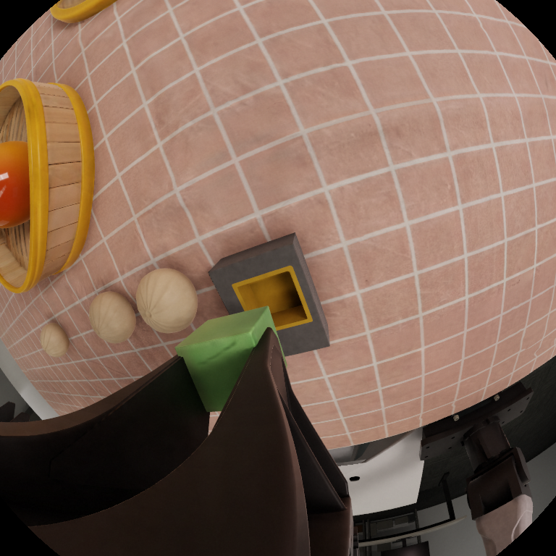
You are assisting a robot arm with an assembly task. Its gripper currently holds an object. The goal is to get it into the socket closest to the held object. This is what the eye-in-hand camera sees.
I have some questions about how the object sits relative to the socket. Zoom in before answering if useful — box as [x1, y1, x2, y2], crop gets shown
[170, 200, 390, 420]
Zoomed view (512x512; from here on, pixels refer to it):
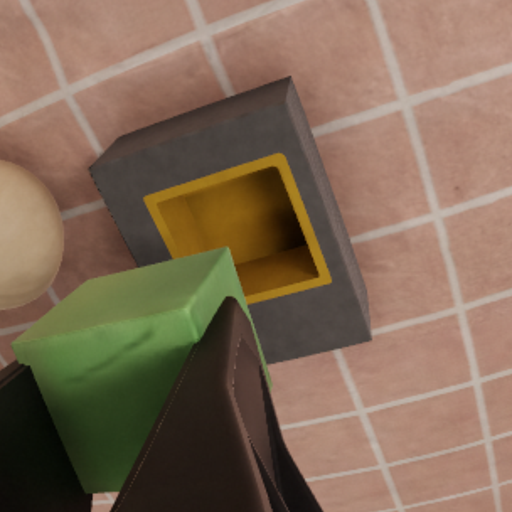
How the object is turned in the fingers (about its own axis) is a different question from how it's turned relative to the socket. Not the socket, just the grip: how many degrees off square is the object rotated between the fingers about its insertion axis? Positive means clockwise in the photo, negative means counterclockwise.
-2°
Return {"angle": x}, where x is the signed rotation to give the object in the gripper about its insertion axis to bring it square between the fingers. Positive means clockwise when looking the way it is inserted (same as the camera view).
{"angle": 2}
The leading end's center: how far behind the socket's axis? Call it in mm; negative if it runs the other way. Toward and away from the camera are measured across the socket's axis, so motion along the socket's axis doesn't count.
5
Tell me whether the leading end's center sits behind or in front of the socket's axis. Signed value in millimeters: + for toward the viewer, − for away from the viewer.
-5
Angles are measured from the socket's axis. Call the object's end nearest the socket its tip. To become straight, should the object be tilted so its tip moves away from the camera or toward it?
It should be tilted so its tip moves toward the camera.
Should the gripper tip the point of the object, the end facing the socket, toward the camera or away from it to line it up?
Toward the camera
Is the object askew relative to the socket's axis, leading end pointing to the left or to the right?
right
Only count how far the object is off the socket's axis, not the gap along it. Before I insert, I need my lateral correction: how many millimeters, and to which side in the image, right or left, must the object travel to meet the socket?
7 mm, right
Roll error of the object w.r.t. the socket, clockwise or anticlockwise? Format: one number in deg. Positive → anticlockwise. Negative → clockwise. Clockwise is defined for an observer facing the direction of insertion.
-3
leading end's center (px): [179, 334]
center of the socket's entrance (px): [238, 241]
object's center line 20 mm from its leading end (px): [155, 379]
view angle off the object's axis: 30°
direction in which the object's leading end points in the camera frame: [0.12, -0.20, 0.97]
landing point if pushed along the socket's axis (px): [209, 247]
